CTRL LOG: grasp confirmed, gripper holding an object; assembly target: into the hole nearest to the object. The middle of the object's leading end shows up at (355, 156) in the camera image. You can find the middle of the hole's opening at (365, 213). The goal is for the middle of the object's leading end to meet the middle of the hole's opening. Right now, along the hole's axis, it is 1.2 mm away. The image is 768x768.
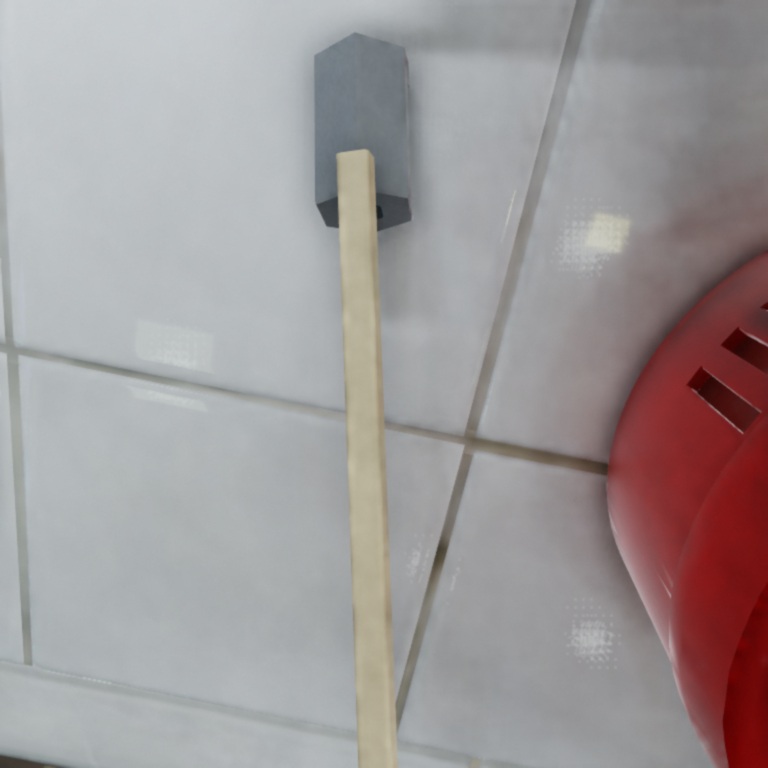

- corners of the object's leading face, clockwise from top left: (334, 153), (367, 148), (375, 159), (344, 163)
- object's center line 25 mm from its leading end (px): (362, 347)
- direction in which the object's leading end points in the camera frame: [-0.04, -1.00, 0.00]
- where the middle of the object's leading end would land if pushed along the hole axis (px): (355, 147)
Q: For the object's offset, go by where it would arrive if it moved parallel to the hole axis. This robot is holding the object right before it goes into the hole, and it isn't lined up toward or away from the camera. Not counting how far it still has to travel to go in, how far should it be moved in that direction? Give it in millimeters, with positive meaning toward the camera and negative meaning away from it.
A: -20 mm
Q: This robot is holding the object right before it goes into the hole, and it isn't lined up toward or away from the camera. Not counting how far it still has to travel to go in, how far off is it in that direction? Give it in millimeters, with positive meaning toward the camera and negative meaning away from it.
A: +20 mm
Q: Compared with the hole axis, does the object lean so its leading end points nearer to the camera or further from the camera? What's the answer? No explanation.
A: nearer
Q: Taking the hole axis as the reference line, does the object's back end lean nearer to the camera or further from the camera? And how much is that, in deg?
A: 9 degrees further
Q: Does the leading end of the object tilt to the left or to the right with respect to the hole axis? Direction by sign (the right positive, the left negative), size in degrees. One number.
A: -1
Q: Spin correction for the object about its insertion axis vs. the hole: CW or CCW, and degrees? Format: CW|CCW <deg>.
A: CW 9
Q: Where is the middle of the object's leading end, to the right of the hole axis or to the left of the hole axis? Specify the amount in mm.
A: 1 mm left
